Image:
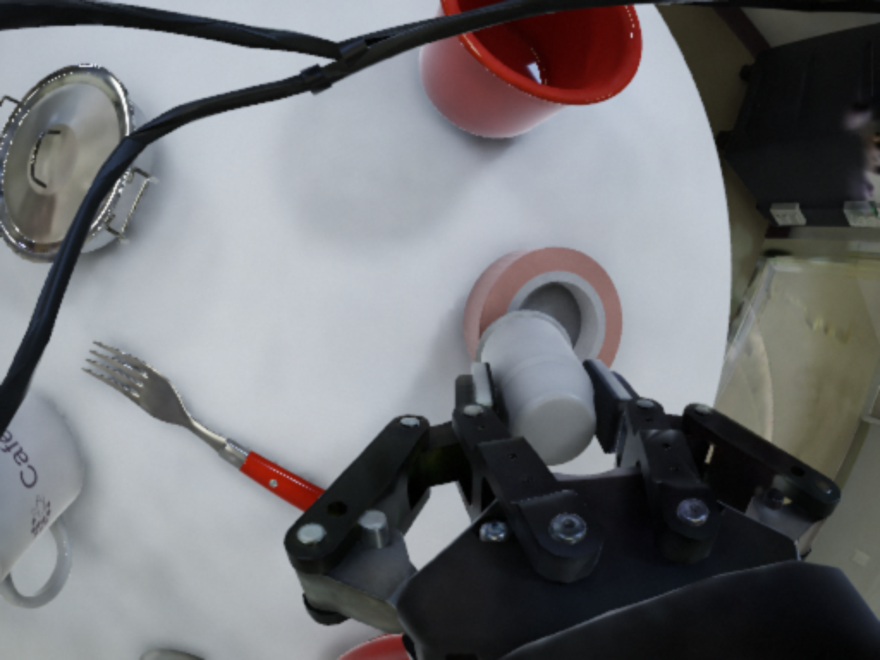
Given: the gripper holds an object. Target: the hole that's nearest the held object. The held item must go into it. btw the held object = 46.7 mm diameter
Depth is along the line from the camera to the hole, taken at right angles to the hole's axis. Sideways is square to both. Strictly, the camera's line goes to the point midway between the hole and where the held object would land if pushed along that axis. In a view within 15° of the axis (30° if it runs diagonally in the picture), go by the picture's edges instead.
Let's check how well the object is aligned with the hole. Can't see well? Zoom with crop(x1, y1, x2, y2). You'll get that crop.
crop(400, 160, 720, 480)
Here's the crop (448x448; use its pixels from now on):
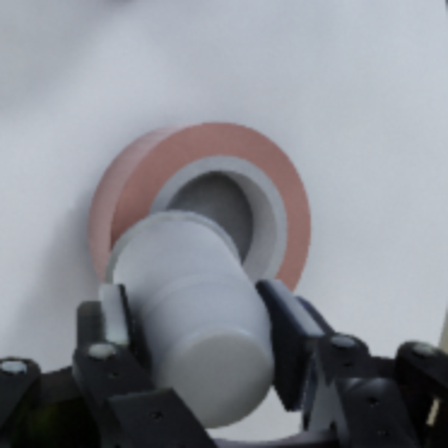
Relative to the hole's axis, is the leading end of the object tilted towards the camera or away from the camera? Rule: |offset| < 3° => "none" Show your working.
Leading end at (172, 275)
50 mm back along its center line: (201, 342)
If it were straight, that would be at (248, 316)
The difference has a component of 28.2 px towards the camera
At about 3.11 px/mm, that's 28.2 / 3.11 = 9.1 mm
Its rear end leans asin(9.1 / 50) = 10° that way, so its leading end points away from the camera
Answer: away
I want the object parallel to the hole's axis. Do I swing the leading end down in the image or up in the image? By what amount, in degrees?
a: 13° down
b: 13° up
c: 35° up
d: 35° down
a
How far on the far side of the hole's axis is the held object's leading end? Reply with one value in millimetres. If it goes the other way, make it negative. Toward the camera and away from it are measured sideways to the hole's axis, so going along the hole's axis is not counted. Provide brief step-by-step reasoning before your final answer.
Leading end at (172, 275), hole at (220, 238)
Gap along the axis ≈ 8.8 mm
Pushed straight in, it lands at (162, 270)
Its miss has a component of 40.3 px towards the camera
Scale that way ≈ 2.45 px/mm
Offset = 40.3 / 2.45 = 16.4 mm
Answer: -16.4
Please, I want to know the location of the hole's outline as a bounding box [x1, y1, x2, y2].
[157, 170, 276, 305]
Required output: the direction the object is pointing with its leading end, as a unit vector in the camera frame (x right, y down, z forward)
[0.03, -0.29, 0.96]
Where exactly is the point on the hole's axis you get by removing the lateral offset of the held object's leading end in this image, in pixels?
(231, 242)
